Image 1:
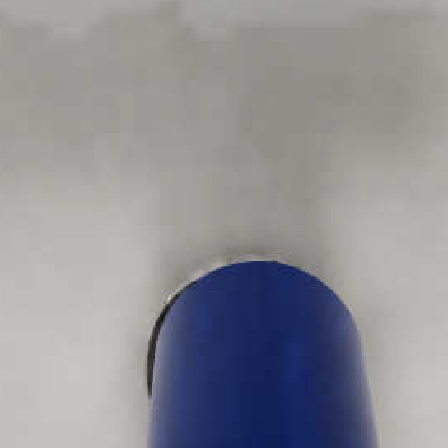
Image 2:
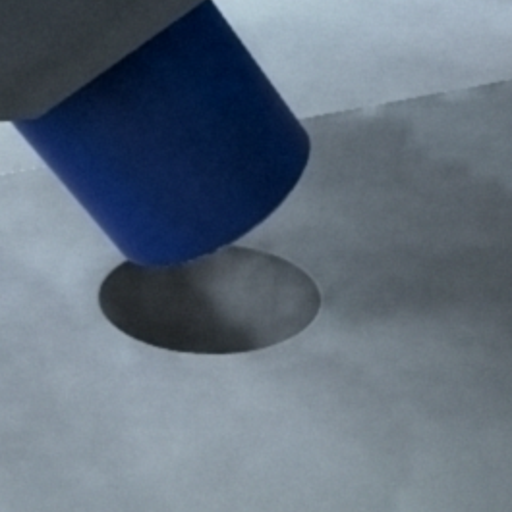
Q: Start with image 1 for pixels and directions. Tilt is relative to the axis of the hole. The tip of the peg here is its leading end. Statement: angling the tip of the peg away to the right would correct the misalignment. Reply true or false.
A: false

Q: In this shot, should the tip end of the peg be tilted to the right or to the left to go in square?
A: It should be tilted to the left.

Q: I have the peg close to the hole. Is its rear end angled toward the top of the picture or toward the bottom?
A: Bottom
